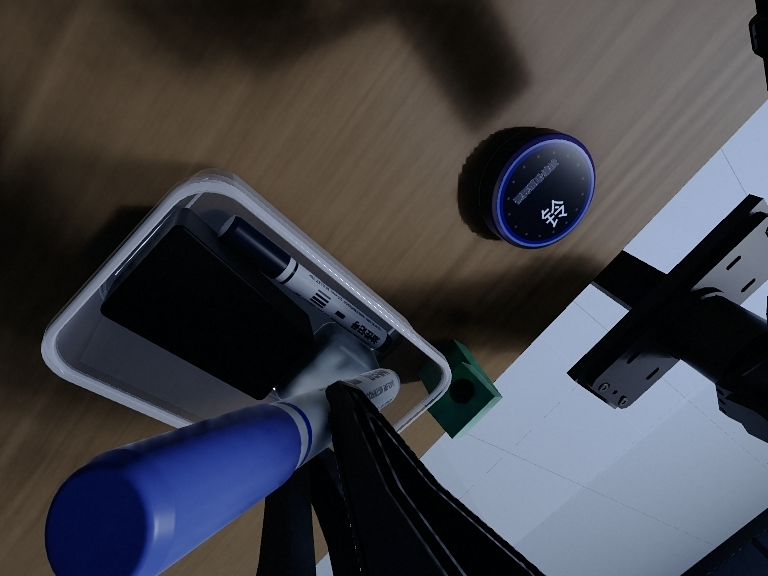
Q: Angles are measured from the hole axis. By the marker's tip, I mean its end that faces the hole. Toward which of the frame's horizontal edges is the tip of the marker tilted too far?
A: Toward the top edge

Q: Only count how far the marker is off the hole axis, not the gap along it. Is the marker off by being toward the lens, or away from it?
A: Away from the lens, 3.0 mm.

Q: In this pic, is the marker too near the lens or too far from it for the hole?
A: Too far

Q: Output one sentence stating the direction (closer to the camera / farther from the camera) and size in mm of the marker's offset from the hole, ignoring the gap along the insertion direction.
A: The marker is 3.0 mm farther from the camera.

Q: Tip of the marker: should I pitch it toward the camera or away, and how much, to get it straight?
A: Toward, 11°

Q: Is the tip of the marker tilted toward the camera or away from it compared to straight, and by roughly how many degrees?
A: Away from the camera, 11°

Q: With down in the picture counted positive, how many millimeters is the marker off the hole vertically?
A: 1.7 mm
